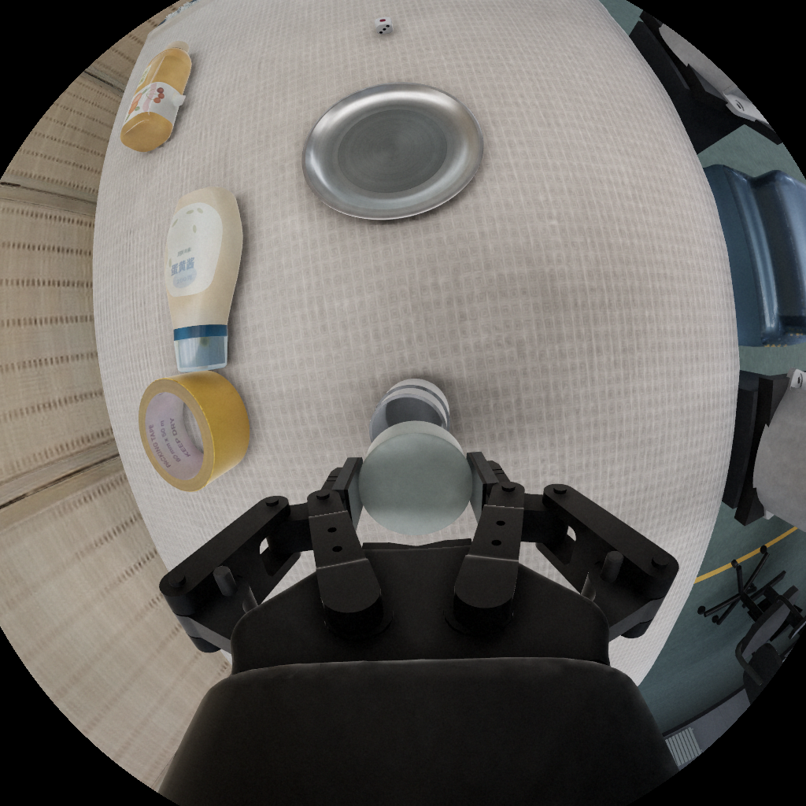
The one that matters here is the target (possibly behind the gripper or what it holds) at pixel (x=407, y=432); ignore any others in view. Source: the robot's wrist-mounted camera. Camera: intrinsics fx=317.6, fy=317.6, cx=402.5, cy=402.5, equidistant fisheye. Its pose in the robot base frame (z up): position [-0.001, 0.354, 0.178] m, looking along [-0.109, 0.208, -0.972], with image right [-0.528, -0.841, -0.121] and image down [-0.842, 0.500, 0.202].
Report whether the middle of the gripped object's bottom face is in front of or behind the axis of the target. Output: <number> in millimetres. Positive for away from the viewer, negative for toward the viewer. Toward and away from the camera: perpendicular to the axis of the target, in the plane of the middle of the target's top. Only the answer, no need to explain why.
+10.2
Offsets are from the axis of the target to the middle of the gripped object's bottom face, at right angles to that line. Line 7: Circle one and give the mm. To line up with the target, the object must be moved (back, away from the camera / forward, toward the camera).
Forward, toward the camera, 10.2 mm
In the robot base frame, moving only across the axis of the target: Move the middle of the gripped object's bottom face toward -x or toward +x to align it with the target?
+x
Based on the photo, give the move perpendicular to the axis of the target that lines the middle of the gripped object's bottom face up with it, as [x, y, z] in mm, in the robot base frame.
[13.7, -1.0, 0.0]
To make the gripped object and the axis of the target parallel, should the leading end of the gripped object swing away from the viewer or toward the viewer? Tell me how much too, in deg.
Toward, 2.1°
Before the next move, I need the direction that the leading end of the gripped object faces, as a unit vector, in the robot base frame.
[0.04, 0.09, -1.00]
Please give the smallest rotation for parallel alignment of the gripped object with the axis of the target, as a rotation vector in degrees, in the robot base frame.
[-5, 2, 0]
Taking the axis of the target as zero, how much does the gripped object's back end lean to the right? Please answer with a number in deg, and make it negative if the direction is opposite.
+5.1
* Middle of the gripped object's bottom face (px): [415, 469]
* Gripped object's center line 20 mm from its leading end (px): [415, 486]
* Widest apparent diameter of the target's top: 79 px
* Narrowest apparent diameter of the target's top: 74 px
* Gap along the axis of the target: 23.8 mm
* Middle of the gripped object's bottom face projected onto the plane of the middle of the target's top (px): [418, 453]
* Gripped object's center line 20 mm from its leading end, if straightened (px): [411, 487]
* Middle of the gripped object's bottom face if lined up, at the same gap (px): [402, 446]
